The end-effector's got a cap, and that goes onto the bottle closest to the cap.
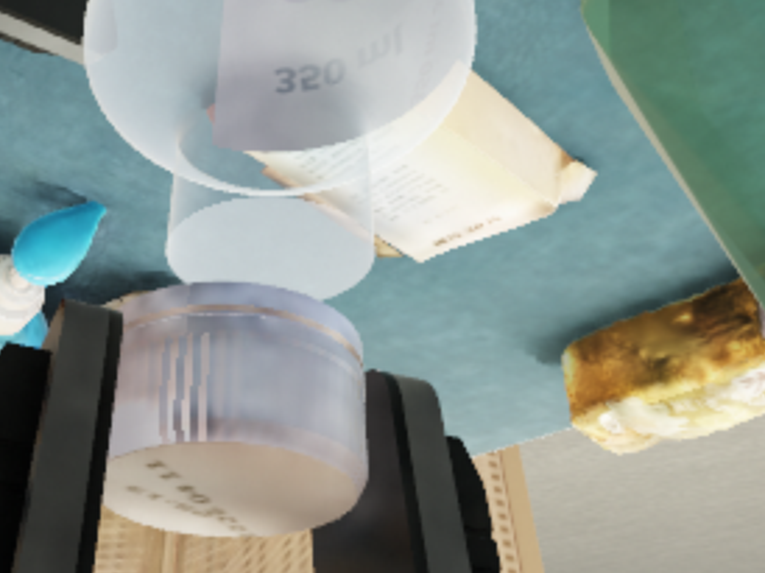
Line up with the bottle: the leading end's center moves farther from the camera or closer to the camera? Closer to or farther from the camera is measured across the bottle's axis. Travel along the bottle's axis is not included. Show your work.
Leading end at (227, 352), bottle at (268, 257)
Gap along the axis ≈ 8.0 mm
Pushed straight on, it lands at (228, 296)
Its miss has a component of 40.0 px farther from the camera
Scale that way ≈ 4.04 px/mm
Offset = 40.0 / 4.04 = 9.9 mm
Final answer: Closer
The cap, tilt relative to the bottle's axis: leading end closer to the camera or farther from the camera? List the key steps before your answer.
If it were straight, the cap would be seen about 65° from end-on
It's seen about 62° from end-on
Its back end leans 65 - 62 = 3° closer to the camera, so its leading end points farther from the camera
Final answer: Farther
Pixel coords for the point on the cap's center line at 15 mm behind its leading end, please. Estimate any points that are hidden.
(226, 473)
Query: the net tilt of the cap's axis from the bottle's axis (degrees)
3°
